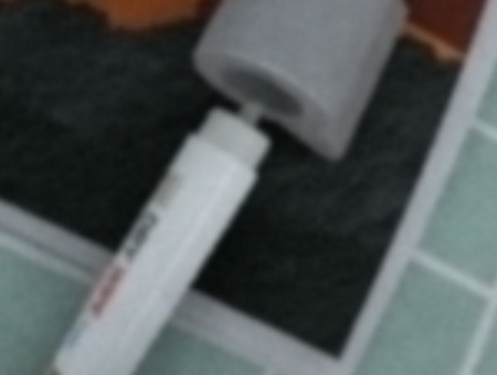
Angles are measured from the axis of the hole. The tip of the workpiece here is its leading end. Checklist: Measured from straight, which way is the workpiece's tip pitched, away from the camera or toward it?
The tip is pitched 8.4° toward the camera.

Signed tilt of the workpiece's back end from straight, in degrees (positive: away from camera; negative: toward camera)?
+8.4°

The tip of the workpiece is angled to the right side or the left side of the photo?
It is angled to the right side.

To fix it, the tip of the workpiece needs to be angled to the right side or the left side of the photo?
It needs to be angled to the left side.

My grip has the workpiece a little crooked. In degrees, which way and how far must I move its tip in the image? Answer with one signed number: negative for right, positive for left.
4.9°
